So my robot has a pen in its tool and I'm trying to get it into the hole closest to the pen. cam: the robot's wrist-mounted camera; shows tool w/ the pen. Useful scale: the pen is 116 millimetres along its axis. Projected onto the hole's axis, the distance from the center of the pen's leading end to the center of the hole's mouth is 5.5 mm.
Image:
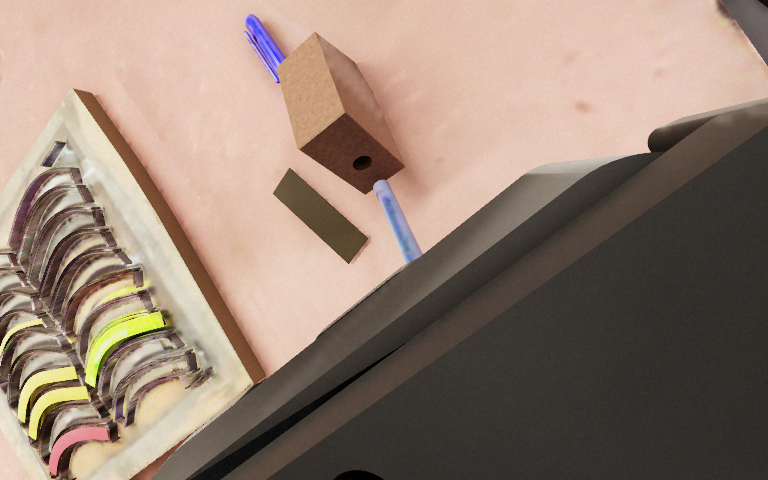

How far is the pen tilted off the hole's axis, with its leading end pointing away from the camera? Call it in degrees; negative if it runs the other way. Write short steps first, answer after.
If it were straight, the pen would be seen about 52° from end-on
It's seen about 41° from end-on
Its back end leans 52 - 41 = 11° nearer to the camera, so its leading end points further from the camera
=> 11

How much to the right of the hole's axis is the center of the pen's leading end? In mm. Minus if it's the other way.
4.0

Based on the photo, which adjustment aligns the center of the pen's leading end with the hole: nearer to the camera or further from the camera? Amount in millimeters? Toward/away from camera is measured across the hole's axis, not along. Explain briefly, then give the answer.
Leading end at [381, 186], hole at [362, 163]
Gap along the axis ≈ 5.5 mm
Pushed straight in, it lands at [377, 177]
Its miss has a component of 19.0 px further from the camera
Scale that way ≈ 1.5 px/mm
Offset = 19.0 / 1.5 = 12.7 mm
=> nearer, 12.7 mm

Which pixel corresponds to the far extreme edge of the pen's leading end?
[383, 192]

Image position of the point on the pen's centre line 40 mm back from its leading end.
[411, 250]

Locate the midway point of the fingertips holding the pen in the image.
[451, 342]

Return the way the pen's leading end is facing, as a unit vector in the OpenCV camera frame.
[-0.29, -0.69, 0.66]

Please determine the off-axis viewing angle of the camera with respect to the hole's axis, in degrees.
48 degrees

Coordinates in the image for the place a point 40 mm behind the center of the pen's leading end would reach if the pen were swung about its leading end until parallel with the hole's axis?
[410, 261]
